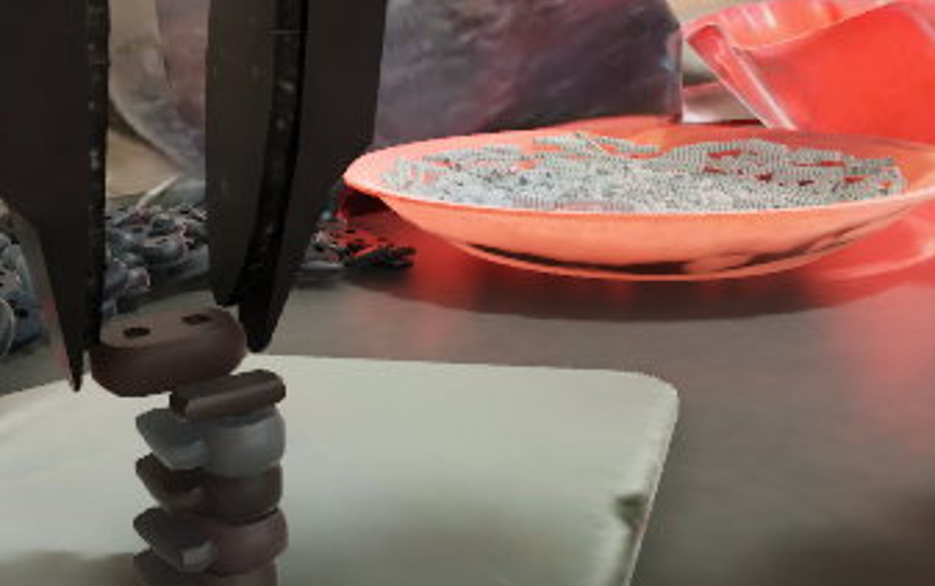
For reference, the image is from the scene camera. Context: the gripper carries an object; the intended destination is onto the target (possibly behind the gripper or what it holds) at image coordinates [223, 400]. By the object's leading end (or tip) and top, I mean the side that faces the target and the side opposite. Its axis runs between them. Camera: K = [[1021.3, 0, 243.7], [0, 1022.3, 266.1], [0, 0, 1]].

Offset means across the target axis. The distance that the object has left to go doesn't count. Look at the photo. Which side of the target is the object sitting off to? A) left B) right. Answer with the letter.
A
